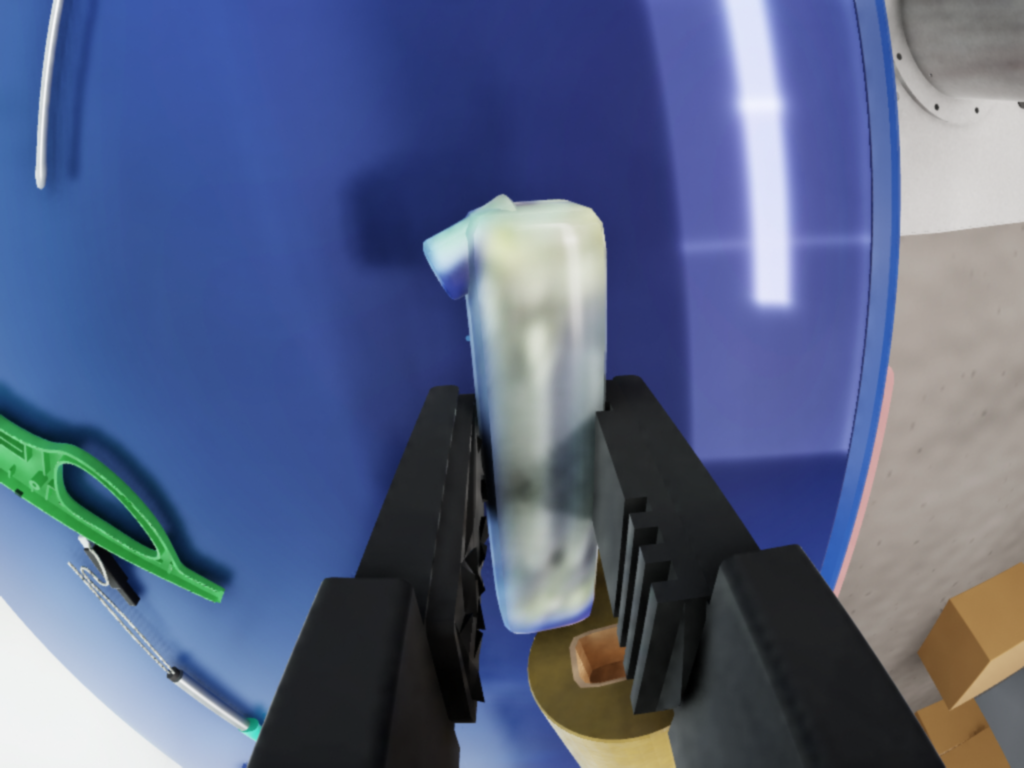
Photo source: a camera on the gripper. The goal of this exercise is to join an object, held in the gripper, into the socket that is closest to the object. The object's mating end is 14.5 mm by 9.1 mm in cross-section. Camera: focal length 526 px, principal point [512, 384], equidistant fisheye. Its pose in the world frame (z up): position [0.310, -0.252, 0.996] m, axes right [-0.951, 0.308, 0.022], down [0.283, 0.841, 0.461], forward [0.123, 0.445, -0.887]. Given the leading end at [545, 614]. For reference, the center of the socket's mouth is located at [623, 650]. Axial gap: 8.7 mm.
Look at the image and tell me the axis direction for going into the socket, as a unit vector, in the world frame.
[0.00, 1.00, 0.00]
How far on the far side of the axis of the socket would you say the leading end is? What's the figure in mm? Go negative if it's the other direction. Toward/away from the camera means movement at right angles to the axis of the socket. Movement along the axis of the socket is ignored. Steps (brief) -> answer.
Leading end at [545, 614], socket at [623, 650]
Gap along the axis ≈ 8.7 mm
Pushed straight in, it lands at [558, 642]
Its miss has a component of 31.8 px away from the camera
Scale that way ≈ 4.77 px/mm
Offset = 31.8 / 4.77 = 6.7 mm
Final answer: 6.7
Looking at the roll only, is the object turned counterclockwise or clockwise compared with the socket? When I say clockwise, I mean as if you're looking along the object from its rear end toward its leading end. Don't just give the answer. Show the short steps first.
Across its leading end, its midline runs from [505, 621] to [584, 606]
Matched to the socket, that would run from [504, 616] to [585, 610]
So it's rolled about 9° counterclockwise
Final answer: Counterclockwise
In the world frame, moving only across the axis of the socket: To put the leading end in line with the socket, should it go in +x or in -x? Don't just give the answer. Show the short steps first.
Move right ≈ 9.5 mm, along [-0.98, 0.00, -0.19]
Move away from the camera ≈ -6.7 mm, along [0.19, 0.00, -0.98]
x: 9.5 × -0.98 + -6.7 × 0.19 = -10.6 mm
Final answer: -x
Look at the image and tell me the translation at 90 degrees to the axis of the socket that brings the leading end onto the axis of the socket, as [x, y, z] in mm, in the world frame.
[-10.5, 0.0, 4.7]
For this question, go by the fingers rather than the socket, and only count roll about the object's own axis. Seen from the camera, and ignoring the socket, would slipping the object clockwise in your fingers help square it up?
Yes
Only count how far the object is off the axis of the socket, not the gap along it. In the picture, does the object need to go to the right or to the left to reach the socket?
It needs to go to the right.
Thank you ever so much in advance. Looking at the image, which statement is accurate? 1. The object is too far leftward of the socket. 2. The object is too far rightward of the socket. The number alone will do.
1
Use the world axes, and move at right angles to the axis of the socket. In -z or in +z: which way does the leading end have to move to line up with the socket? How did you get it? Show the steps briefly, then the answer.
Move right ≈ 9.5 mm, along [-0.98, 0.00, -0.19]
Move away from the camera ≈ -6.7 mm, along [0.19, 0.00, -0.98]
z: 9.5 × -0.19 + -6.7 × -0.98 = 4.8 mm
Final answer: +z
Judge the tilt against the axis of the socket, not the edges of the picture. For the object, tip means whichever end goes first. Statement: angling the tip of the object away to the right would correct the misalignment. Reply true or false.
true
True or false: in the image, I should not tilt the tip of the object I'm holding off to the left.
True
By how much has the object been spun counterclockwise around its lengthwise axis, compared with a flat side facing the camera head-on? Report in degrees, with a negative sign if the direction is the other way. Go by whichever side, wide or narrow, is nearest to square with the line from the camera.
12
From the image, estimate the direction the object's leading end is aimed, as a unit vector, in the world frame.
[0.25, 0.97, 0.03]
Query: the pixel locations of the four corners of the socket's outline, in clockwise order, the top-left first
[573, 637], [662, 613], [677, 661], [580, 687]
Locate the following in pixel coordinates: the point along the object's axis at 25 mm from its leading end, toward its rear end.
[540, 493]
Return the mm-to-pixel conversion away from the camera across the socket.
5.0
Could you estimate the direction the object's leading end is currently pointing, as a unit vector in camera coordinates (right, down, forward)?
[0.06, 0.90, 0.44]
